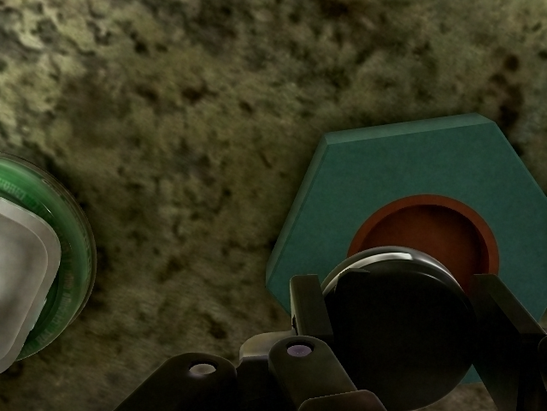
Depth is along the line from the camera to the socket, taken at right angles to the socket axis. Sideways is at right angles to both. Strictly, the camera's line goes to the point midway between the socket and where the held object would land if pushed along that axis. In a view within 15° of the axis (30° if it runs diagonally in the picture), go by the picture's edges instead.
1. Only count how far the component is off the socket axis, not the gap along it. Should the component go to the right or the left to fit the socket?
It should go to the right.

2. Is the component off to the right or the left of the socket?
It's off to the left.

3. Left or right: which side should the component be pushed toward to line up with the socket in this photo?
right

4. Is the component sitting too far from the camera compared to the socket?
No

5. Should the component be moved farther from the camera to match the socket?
Yes

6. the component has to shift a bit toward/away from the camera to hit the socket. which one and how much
away, 8.5 mm
